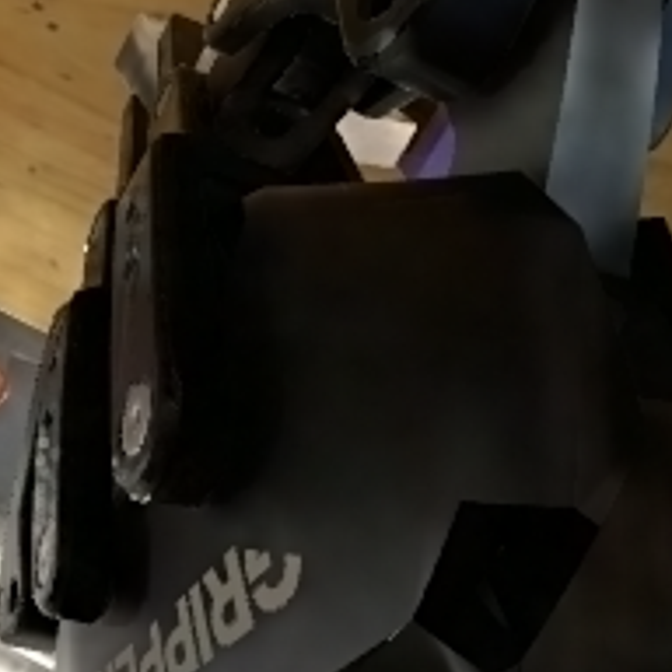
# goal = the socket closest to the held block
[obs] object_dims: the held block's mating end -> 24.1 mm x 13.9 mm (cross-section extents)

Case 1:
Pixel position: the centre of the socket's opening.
(402, 101)

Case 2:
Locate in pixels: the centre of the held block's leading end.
(378, 124)

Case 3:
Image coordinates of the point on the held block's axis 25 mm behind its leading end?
(315, 110)

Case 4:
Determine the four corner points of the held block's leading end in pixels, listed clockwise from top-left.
(364, 81), (419, 125), (393, 169), (341, 122)

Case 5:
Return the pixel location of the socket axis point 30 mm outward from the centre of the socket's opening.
(313, 79)

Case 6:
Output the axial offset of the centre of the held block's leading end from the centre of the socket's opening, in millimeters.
8.5 mm

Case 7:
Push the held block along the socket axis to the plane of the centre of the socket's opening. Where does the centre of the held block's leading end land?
(402, 129)

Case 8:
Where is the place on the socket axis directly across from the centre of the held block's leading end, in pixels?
(378, 96)

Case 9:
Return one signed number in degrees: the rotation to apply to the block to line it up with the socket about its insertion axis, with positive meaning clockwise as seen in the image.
7

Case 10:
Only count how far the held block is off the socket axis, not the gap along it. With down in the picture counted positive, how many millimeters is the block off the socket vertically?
7.7 mm

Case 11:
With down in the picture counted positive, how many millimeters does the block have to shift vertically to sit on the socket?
-7.7 mm

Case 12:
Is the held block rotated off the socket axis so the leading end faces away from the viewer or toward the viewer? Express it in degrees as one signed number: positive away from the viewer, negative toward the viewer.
14

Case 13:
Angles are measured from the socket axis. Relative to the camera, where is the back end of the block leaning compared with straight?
Toward the camera

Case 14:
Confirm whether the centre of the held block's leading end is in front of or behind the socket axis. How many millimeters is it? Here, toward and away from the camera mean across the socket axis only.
in front, 3.0 mm
